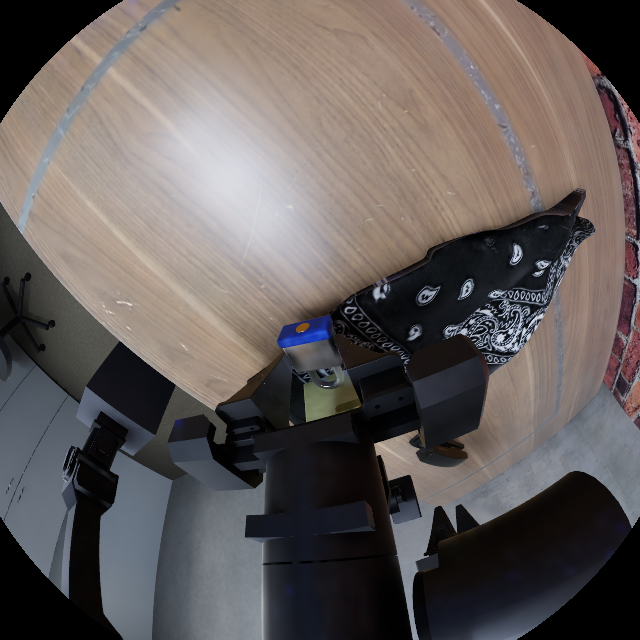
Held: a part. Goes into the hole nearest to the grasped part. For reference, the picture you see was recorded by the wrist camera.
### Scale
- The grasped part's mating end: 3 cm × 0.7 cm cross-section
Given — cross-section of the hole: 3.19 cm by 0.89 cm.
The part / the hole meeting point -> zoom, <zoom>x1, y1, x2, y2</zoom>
<zoom>260, 280, 400, 420</zoom>
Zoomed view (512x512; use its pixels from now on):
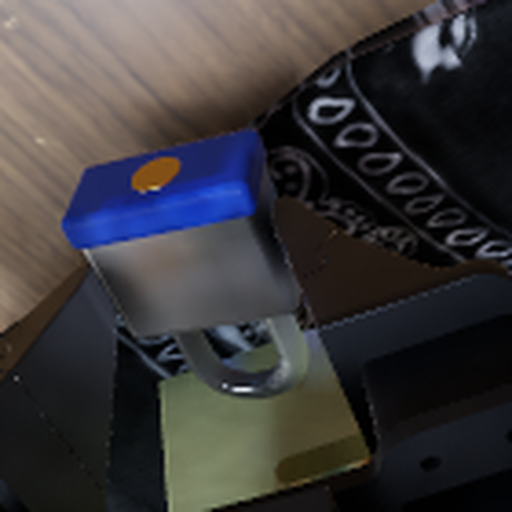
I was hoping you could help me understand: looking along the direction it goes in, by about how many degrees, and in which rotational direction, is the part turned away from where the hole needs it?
14.5° clockwise
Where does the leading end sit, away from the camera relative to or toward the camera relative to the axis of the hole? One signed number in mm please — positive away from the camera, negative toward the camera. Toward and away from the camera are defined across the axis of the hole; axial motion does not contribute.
12.4
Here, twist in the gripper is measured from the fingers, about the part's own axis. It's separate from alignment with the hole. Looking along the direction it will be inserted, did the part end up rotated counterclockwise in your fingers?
No
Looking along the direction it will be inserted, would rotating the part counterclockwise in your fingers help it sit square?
Yes
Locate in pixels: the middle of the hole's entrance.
(333, 455)
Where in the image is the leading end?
(266, 394)
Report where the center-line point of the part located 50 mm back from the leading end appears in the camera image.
(192, 247)
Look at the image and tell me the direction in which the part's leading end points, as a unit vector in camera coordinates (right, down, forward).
[0.35, 0.79, 0.49]
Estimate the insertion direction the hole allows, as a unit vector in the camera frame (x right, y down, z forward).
[0.37, 0.78, 0.50]
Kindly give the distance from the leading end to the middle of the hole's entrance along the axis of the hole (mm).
18.5 mm
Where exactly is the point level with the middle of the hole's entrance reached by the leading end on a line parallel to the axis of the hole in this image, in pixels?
(290, 437)
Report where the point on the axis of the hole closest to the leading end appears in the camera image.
(311, 411)
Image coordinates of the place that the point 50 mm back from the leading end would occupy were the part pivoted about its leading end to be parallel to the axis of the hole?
(189, 250)
